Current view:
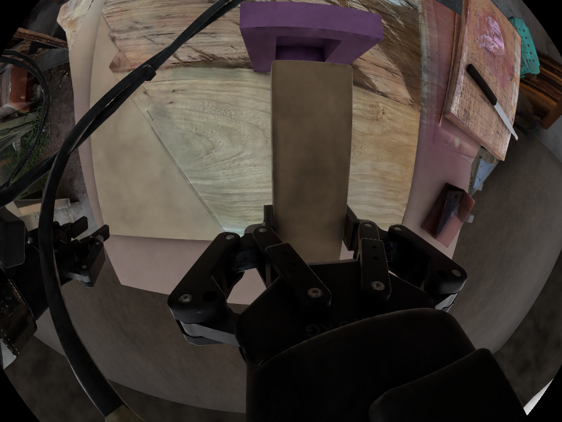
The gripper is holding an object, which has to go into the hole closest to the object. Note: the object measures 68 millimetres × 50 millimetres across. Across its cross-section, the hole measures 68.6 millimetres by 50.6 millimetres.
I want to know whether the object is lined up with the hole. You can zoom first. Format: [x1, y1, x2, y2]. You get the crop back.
[150, 0, 500, 350]
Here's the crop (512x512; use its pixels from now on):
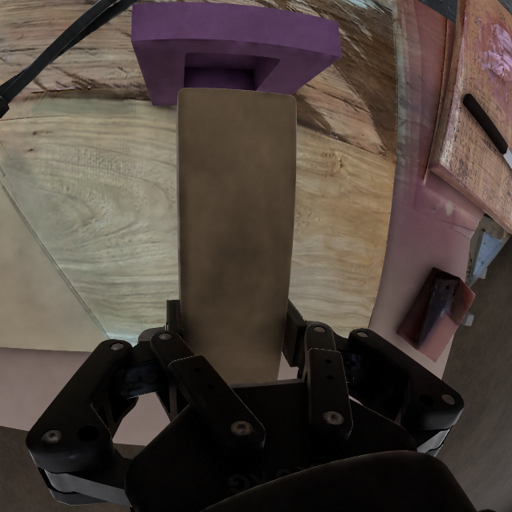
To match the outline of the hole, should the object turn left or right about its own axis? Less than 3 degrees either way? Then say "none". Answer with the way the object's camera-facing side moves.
none
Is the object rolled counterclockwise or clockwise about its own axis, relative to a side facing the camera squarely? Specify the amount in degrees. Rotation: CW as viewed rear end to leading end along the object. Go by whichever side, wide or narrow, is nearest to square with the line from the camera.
Clockwise, 9 degrees
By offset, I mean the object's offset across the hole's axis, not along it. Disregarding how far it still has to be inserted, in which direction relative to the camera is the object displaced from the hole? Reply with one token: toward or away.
toward
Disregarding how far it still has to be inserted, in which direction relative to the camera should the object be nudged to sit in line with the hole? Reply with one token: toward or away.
away
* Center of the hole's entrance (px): [225, 75]
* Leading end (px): [226, 106]
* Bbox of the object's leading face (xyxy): [176, 86, 296, 120]
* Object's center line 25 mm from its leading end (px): [226, 152]
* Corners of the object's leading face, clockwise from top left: [179, 86], [296, 94], [257, 120], [176, 118]
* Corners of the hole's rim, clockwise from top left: [185, 52], [281, 59], [254, 92], [183, 90]
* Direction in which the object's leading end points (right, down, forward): [-0.01, -0.93, -0.38]
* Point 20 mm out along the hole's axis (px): [226, 104]
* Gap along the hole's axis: 30.6 mm
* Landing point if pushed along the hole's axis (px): [225, 53]
